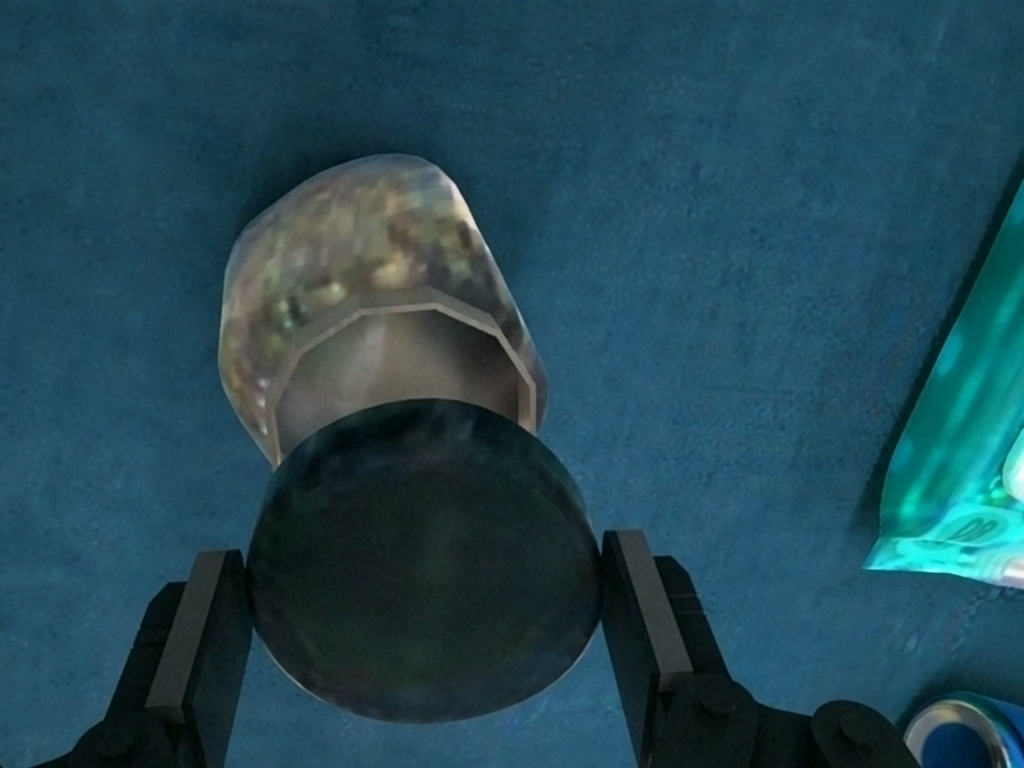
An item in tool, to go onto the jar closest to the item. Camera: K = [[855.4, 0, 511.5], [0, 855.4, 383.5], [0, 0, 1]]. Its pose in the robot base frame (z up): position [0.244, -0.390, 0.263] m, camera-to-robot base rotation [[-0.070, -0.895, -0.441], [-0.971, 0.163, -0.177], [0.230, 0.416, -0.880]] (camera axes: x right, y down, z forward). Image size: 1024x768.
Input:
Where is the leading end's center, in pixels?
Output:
(429, 549)

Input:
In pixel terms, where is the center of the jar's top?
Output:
(406, 431)

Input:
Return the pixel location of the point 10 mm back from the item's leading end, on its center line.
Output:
(430, 584)

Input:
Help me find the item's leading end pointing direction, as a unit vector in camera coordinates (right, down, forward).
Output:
[-0.10, -0.48, 0.87]

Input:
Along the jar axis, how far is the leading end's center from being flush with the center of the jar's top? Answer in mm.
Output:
32.4 mm

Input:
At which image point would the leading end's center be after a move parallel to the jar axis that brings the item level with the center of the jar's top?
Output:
(409, 466)

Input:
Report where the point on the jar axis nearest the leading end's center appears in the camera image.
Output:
(427, 510)

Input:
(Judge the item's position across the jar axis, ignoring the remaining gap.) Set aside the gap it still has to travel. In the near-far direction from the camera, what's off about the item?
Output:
It's too far from the camera.

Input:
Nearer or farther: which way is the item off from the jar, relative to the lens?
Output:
Farther

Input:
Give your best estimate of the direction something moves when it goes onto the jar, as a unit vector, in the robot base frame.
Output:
[0.00, 0.00, -1.00]

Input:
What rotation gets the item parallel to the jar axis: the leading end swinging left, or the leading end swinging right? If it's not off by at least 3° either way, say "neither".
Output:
Left

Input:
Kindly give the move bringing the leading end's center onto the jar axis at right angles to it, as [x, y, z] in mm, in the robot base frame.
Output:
[8.8, -0.5, 0.0]

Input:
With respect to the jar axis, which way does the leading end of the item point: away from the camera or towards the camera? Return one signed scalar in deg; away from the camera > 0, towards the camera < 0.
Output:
-2

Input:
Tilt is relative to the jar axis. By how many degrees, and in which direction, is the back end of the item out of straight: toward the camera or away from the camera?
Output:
2°, away from the camera

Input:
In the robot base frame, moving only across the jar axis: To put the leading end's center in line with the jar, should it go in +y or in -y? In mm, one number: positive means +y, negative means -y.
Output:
-0.5

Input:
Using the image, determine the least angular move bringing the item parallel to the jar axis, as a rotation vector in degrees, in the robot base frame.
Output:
[8, 3, 0]
